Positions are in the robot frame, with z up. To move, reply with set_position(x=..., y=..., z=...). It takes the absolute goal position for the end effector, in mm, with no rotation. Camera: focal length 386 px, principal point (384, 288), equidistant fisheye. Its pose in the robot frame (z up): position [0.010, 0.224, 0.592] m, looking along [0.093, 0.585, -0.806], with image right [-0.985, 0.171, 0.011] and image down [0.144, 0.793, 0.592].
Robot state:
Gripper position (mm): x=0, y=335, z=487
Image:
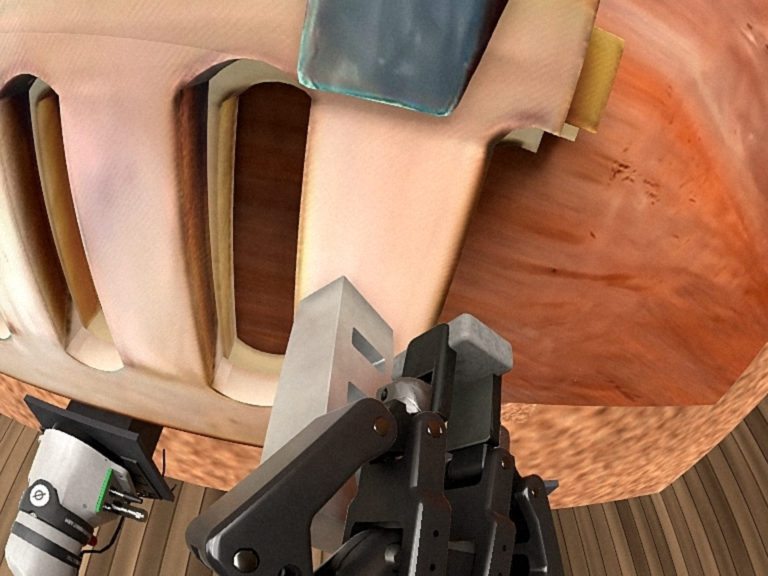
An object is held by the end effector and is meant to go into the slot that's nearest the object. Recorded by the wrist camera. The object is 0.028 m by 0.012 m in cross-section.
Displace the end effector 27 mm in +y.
set_position(x=0, y=362, z=487)

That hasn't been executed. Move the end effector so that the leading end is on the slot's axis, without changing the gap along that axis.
set_position(x=-1, y=337, z=489)
